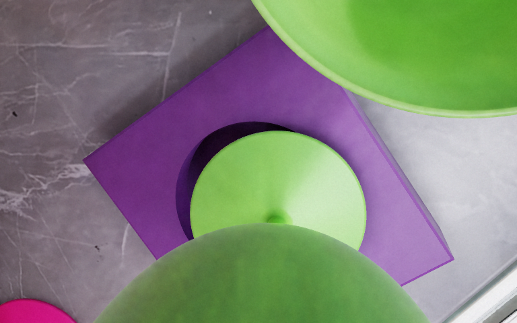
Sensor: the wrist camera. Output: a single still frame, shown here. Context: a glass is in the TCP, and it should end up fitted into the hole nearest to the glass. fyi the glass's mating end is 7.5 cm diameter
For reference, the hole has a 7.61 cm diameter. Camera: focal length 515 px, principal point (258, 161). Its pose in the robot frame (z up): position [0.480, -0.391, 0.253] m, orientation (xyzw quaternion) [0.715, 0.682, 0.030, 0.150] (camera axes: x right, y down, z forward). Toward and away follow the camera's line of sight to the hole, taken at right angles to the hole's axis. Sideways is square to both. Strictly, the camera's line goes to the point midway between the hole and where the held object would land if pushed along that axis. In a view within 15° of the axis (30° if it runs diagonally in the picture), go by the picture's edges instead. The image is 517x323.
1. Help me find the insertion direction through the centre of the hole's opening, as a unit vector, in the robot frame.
[0.00, 0.00, -1.00]

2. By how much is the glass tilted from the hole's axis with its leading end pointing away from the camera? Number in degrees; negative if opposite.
3.3

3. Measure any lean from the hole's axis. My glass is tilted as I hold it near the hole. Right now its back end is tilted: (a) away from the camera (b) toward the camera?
b

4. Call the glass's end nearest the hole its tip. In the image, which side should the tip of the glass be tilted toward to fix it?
Right

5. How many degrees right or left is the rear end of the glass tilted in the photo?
5.1° right.

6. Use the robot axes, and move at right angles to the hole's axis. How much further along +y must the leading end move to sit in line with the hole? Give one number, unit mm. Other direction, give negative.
-11

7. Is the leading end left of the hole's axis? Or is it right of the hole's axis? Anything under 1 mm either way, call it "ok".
Right

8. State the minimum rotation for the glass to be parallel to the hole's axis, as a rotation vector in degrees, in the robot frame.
[6, 1, 0]

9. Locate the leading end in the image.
(277, 216)

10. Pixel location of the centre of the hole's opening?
(256, 204)

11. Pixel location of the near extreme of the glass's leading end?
(311, 136)

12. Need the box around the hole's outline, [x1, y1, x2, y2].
[175, 121, 341, 280]

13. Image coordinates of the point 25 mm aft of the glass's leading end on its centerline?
(275, 239)

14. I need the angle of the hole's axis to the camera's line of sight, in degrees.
21.9

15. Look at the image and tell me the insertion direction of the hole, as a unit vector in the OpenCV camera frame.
[0.16, -0.26, 0.95]

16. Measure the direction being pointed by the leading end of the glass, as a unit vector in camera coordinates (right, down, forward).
[0.06, -0.24, 0.97]

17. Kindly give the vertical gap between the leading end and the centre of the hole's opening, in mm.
12

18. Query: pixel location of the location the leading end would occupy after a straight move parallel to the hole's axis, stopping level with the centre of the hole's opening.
(280, 207)
